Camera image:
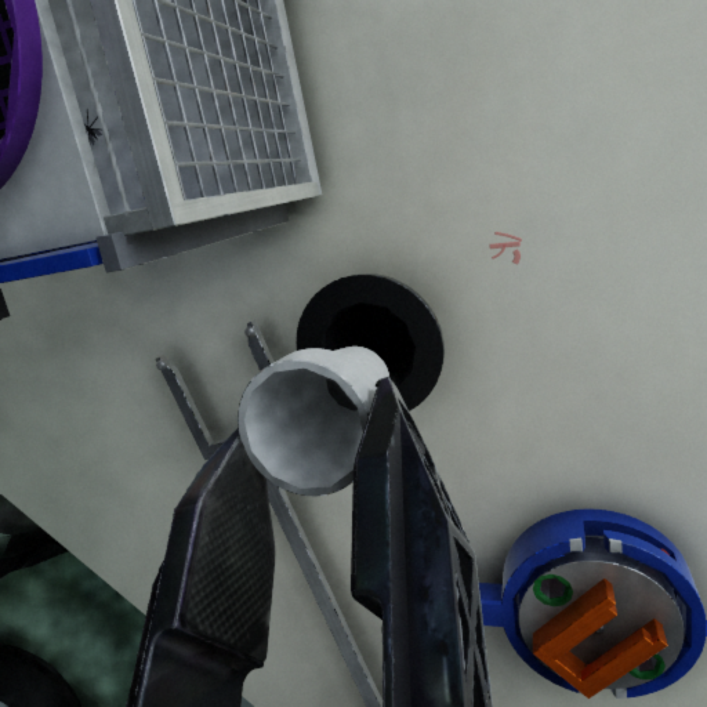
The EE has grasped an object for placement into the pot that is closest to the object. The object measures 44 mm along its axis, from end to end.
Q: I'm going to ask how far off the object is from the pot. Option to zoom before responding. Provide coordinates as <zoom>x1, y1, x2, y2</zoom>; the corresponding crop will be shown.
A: <zoom>220, 170, 510, 460</zoom>
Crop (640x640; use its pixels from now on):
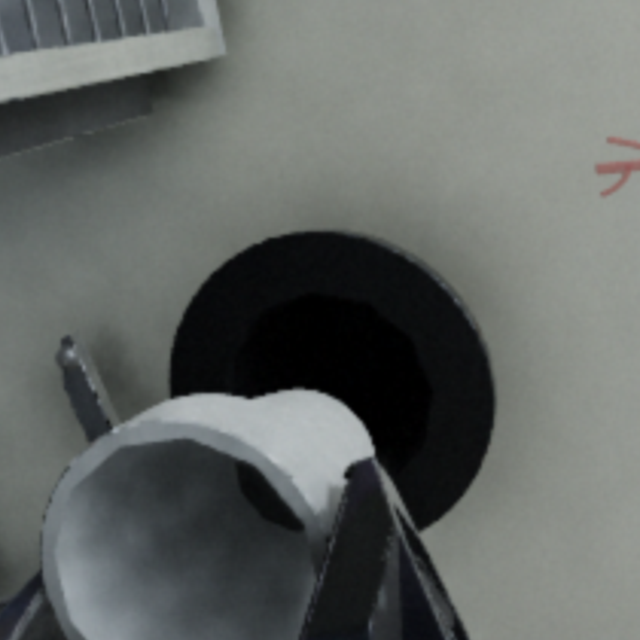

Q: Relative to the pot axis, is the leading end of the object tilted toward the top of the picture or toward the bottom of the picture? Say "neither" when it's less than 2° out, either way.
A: Down

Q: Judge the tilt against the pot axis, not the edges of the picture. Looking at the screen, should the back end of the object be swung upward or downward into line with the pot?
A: downward

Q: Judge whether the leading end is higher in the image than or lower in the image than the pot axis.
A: Lower

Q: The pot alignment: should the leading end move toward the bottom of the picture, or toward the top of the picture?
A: Up
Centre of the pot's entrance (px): (325, 397)
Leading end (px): (303, 462)
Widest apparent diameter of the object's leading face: 152 px
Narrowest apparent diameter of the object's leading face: 140 px
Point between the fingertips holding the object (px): (213, 536)
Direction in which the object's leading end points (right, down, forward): [0.29, -0.22, 0.93]
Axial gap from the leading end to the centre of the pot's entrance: 22 mm
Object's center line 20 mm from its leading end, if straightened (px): (260, 519)
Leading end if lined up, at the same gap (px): (285, 447)
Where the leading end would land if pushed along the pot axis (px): (342, 411)
